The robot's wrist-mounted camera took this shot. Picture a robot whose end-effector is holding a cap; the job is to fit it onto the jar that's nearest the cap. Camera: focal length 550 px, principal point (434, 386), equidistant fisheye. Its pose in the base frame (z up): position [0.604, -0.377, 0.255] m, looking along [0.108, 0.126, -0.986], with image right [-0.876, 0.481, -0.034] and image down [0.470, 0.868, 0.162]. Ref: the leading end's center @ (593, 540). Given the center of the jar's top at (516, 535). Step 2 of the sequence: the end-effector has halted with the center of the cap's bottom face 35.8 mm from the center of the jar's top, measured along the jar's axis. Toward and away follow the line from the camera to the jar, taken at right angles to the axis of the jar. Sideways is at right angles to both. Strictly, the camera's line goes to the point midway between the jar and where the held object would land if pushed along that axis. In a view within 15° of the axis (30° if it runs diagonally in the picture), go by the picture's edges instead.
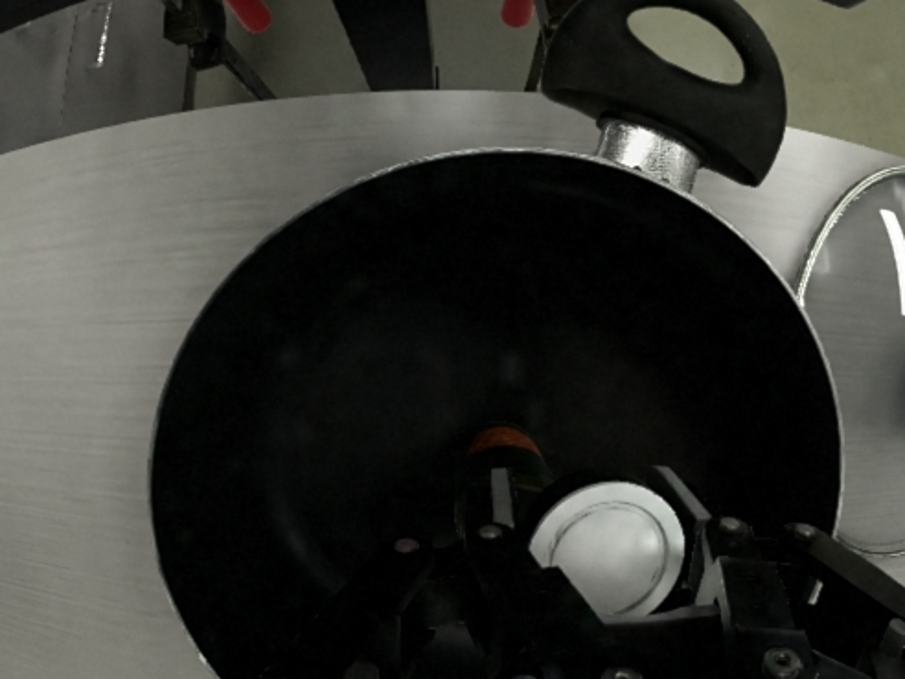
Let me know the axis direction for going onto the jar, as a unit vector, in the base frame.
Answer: [0.00, 0.00, -1.00]
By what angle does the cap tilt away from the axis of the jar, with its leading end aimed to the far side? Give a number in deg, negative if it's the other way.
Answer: 3
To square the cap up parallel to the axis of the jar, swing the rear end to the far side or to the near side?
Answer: far side
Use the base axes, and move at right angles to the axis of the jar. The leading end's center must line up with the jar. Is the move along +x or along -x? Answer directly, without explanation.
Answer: +x
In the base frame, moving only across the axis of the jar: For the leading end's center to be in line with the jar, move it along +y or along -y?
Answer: +y
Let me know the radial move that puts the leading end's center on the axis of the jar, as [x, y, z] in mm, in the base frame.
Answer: [21.1, 5.0, 0.0]
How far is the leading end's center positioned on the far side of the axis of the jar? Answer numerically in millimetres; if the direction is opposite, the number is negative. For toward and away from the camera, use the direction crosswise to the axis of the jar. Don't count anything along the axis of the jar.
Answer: -7
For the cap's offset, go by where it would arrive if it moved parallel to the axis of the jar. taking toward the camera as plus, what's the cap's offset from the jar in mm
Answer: +7 mm
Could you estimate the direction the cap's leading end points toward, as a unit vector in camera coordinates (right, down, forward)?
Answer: [0.05, -0.11, 0.99]
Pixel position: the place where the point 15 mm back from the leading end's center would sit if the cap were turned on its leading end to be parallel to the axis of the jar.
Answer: (608, 566)
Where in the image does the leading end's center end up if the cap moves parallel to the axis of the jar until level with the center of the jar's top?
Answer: (567, 493)
